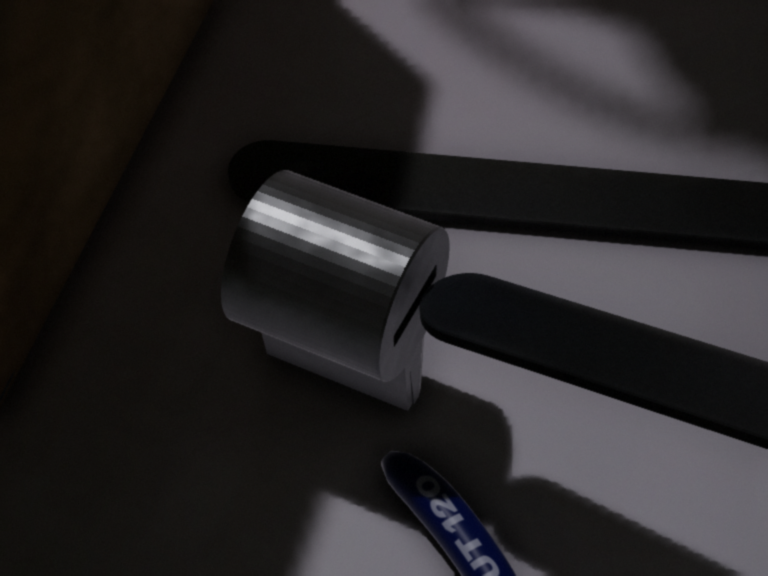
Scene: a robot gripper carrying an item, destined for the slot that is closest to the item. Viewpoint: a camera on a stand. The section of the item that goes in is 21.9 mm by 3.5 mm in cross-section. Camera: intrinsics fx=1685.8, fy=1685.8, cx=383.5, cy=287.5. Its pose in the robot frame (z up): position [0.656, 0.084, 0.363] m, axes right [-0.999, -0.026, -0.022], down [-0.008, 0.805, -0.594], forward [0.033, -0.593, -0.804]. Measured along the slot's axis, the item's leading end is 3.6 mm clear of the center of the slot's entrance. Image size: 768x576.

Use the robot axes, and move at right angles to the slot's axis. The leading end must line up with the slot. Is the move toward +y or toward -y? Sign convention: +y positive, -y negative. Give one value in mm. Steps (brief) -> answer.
Move toward the bottom of the picture ≈ 3.1 mm, along [0.35, 0.76, -0.55]
Move further from the camera ≈ 8.1 mm, along [-0.23, -0.50, -0.84]
y: 3.1 × 0.76 + 8.1 × -0.5 = -1.7 mm
Answer: -1.7
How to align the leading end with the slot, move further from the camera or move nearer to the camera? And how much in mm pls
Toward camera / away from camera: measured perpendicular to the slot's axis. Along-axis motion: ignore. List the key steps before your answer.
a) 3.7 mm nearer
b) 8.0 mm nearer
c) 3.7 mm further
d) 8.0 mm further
Leading end at (425, 295), slot at (415, 305)
Gap along the axis ≈ 3.6 mm
Pushed straight in, it lands at (411, 289)
Its miss has a component of 9.0 px nearer to the camera
Scale that way ≈ 1.12 px/mm
Offset = 9.0 / 1.12 = 8.0 mm
Answer: d
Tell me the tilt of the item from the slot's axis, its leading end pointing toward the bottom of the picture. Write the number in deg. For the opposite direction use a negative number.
3
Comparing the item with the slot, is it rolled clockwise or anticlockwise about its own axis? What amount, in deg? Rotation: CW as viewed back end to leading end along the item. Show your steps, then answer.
Across its leading end, its midline runs from (414, 309) to (437, 281)
Matched to the slot, that would run from (414, 312) to (436, 278)
So it's rolled about 10° clockwise
Answer: clockwise, 10 degrees
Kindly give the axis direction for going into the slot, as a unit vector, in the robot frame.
[0.91, -0.42, 0.00]
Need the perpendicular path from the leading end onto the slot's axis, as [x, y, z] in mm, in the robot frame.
[-0.8, -1.7, -8.4]
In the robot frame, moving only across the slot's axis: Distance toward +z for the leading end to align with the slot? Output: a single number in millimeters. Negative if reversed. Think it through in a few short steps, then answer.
Move toward the bottom of the picture ≈ 3.1 mm, along [0.35, 0.76, -0.55]
Move further from the camera ≈ 8.1 mm, along [-0.23, -0.50, -0.84]
z: 3.1 × -0.55 + 8.1 × -0.84 = -8.5 mm
Answer: -8.5
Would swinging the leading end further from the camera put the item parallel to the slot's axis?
no
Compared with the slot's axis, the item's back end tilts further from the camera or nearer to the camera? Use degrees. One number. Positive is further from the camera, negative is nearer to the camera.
-9
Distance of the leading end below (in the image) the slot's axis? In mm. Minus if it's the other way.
-3.1
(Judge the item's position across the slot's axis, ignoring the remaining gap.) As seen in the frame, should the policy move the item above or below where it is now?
Below
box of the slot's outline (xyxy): [393, 263, 436, 348]
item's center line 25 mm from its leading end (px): (523, 326)
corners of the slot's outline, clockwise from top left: (436, 263), (436, 275), (393, 348), (393, 336)
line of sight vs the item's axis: 67 degrees
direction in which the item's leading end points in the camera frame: [-0.86, -0.28, 0.42]
